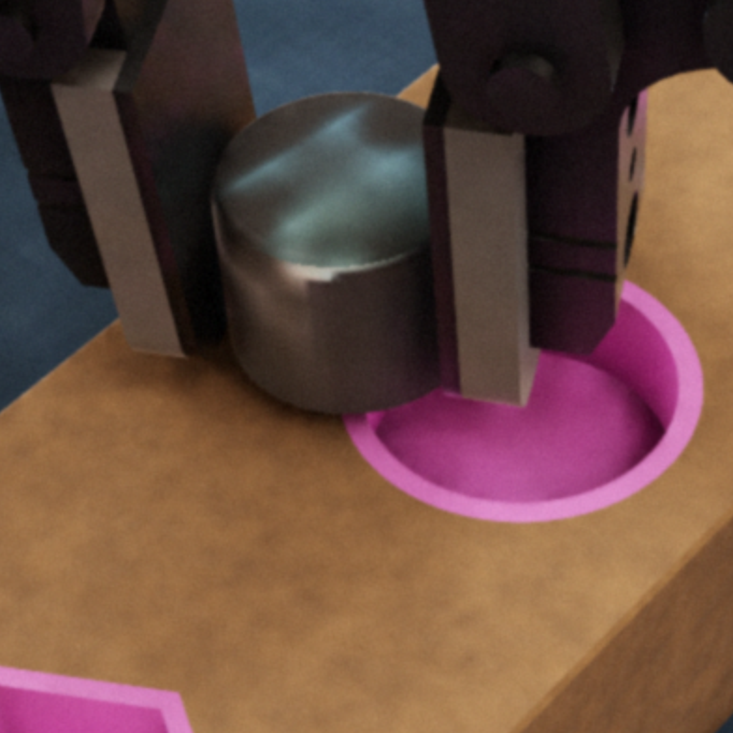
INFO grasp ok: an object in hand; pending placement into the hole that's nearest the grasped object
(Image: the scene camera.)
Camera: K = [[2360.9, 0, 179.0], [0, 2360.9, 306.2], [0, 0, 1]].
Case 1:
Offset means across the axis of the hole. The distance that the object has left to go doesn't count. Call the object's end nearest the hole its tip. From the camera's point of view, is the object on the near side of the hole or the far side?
The far side.

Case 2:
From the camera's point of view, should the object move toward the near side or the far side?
Toward the near side.

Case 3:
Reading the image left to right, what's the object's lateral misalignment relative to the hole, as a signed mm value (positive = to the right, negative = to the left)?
-14 mm

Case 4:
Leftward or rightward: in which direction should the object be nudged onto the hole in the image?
Rightward

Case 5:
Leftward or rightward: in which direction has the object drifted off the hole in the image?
Leftward
